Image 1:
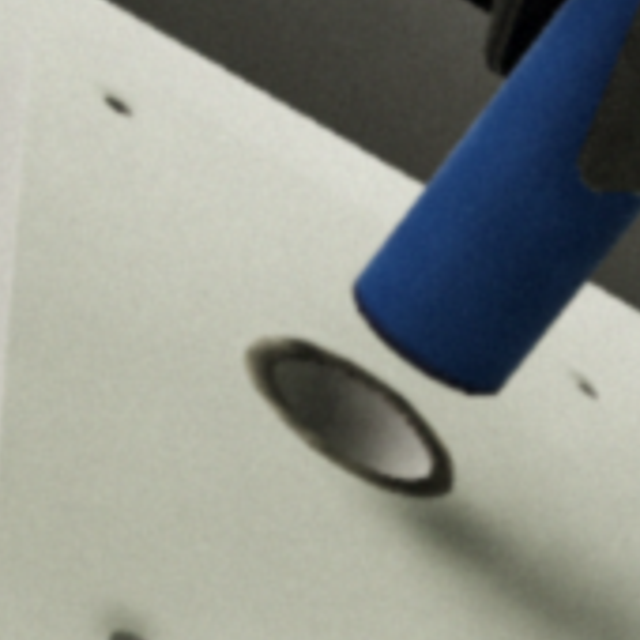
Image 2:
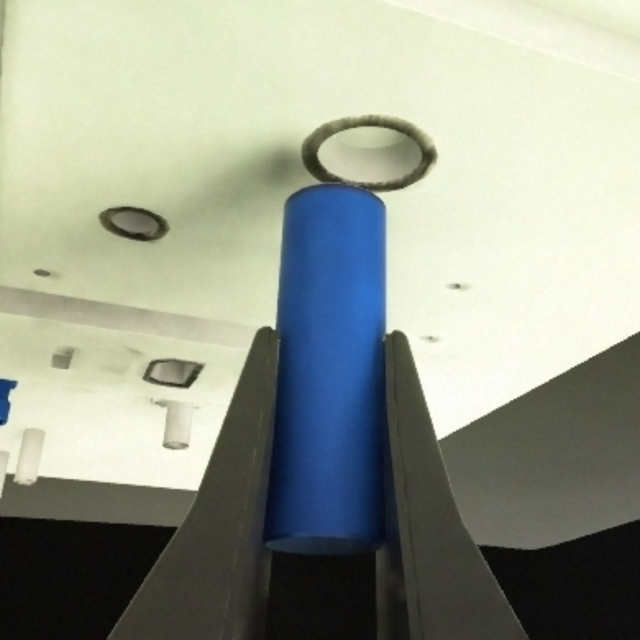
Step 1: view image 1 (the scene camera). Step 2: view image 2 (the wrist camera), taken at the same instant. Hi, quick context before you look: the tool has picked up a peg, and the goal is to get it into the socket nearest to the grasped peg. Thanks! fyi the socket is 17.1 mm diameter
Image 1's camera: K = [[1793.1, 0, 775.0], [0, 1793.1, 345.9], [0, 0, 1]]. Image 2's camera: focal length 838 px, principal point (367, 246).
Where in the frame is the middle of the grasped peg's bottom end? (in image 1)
(425, 339)

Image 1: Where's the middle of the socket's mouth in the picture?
(355, 415)

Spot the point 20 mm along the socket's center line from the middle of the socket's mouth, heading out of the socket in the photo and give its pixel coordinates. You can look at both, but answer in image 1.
(483, 248)

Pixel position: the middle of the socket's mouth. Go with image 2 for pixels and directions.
(369, 158)

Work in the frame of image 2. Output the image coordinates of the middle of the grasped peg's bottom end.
(335, 208)

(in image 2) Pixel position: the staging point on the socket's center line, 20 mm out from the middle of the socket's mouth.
(368, 266)

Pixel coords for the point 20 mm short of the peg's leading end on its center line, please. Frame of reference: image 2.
(331, 329)

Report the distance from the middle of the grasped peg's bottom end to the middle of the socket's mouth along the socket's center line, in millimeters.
12

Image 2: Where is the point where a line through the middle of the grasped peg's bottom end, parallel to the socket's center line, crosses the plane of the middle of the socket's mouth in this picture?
(337, 142)

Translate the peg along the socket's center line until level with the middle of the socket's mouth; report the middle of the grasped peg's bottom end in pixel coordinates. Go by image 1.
(345, 444)

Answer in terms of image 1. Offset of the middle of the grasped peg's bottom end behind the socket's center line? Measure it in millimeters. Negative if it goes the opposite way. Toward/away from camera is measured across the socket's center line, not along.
-7

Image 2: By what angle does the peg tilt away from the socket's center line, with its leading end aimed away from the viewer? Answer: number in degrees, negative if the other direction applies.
0

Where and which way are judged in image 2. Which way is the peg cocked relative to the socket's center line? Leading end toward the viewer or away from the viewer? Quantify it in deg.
0°

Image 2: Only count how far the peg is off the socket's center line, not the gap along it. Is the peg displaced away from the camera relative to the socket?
No
